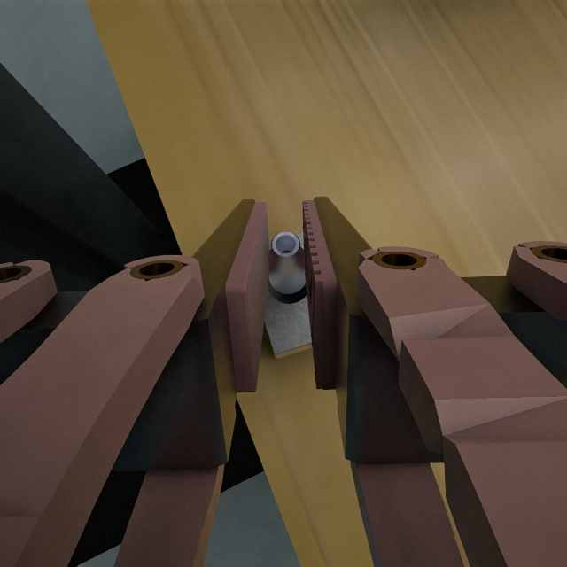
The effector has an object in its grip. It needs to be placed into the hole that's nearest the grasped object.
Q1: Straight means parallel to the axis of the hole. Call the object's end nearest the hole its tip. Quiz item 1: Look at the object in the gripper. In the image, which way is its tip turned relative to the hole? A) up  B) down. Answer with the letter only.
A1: B
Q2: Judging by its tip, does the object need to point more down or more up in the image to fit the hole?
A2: up
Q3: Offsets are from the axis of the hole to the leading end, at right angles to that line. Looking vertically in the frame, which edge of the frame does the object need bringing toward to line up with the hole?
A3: The bottom edge
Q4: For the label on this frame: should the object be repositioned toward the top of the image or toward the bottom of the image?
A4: Bottom
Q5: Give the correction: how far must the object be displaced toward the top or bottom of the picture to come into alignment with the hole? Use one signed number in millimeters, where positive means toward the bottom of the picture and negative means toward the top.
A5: +1.7 mm
